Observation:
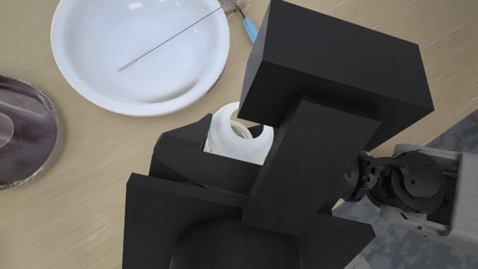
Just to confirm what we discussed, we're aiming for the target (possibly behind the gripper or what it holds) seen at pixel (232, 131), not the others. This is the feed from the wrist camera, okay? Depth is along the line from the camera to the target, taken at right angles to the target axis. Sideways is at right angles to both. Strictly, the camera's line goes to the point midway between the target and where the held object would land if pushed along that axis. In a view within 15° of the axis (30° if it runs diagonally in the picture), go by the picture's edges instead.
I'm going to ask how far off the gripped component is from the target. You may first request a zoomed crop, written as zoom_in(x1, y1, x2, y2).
zoom_in(170, 100, 270, 200)
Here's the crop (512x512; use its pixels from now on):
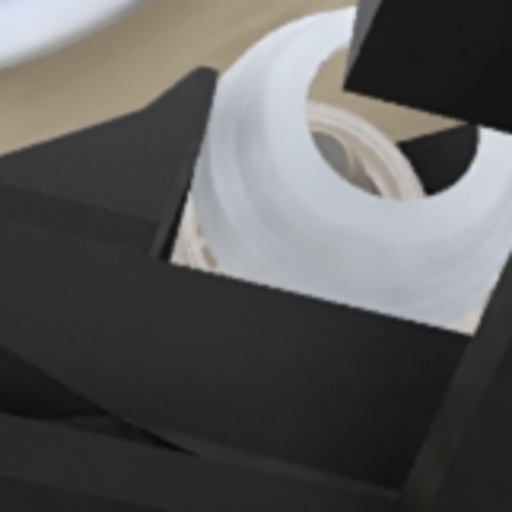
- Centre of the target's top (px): (319, 159)
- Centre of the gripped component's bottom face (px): (357, 182)
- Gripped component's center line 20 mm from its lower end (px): (389, 126)
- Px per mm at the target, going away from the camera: 6.2
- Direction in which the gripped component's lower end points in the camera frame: [-0.22, 0.39, 0.89]
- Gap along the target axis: 5.4 mm
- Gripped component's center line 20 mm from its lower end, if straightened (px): (381, 147)
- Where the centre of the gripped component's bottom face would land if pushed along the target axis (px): (352, 190)
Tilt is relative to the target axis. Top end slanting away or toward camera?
away
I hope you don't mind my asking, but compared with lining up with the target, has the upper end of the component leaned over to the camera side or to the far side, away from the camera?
Far side
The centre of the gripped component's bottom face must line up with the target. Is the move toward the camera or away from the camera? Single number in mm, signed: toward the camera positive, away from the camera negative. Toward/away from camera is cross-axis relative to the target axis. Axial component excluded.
-1.4
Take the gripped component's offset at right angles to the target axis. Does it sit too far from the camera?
No.
